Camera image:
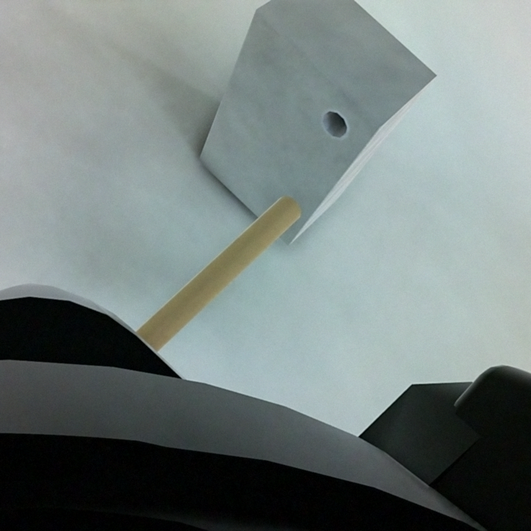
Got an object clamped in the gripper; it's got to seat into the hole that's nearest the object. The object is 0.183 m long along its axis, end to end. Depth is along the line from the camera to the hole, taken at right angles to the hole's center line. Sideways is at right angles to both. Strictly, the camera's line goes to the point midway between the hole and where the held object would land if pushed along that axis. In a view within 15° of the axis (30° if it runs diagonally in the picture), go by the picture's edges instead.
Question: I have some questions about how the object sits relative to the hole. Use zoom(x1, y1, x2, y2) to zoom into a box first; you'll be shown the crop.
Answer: zoom(180, 50, 440, 310)
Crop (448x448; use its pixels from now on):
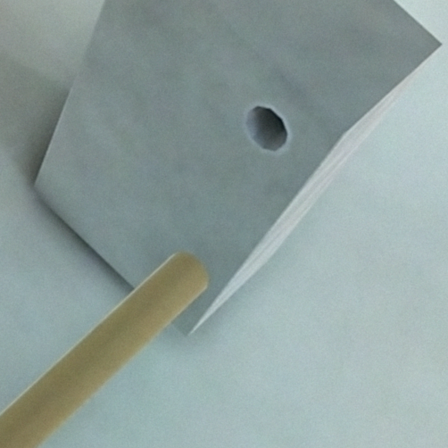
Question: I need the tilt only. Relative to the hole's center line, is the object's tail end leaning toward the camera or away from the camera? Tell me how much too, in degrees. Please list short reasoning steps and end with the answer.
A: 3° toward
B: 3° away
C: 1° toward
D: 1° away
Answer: Leading end at (189, 271)
30 mm back along its center line: (53, 398)
If it were straight, that would be at (47, 400)
The difference has a component of 5.7 px toward the camera
At about 3.37 px/mm, that's 5.7 / 3.37 = 1.7 mm
Its tail end leans asin(1.7 / 30) = 3° that way, so its leading end points away from the camera
Final answer: A
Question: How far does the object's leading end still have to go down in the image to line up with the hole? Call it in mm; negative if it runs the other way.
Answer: -8.3
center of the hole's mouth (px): (266, 128)
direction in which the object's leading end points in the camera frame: [0.60, -0.59, 0.55]
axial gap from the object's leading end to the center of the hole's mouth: 28.7 mm
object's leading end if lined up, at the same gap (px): (151, 226)
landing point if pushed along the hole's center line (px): (301, 170)
